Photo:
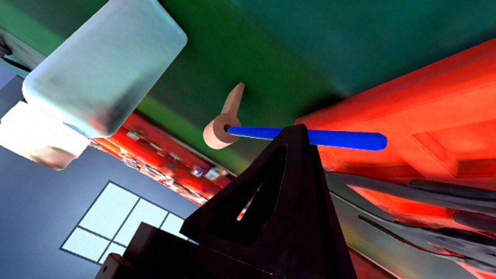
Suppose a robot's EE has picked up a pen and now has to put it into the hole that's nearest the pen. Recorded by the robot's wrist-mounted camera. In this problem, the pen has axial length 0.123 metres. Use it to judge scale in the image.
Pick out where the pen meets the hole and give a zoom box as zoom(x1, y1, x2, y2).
zoom(190, 90, 290, 190)
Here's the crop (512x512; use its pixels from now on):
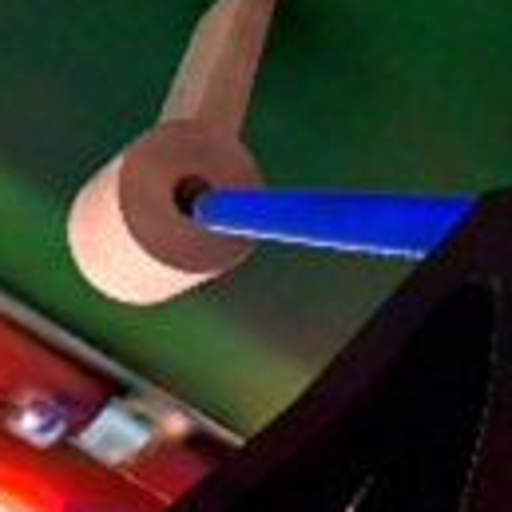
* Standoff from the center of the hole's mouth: 3.1 mm
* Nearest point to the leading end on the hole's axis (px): (200,191)
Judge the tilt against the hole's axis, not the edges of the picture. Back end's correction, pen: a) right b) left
b
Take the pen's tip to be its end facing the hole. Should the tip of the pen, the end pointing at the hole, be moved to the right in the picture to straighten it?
Yes
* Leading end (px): (201,207)
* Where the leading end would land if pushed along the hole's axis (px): (195,212)
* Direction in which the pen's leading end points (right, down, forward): [-0.58, -0.07, 0.81]
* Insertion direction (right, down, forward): [-0.42, 0.19, 0.89]
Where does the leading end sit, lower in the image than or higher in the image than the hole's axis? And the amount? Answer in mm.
2.7 mm lower
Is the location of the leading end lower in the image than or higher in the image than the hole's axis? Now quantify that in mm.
2.7 mm lower
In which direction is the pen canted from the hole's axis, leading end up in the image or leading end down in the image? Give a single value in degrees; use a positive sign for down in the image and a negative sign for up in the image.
-14
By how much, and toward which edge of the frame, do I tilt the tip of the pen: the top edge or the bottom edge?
14° toward the bottom edge
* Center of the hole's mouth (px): (193,196)
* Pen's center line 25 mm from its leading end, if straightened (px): (260,169)
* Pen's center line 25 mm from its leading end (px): (289,214)
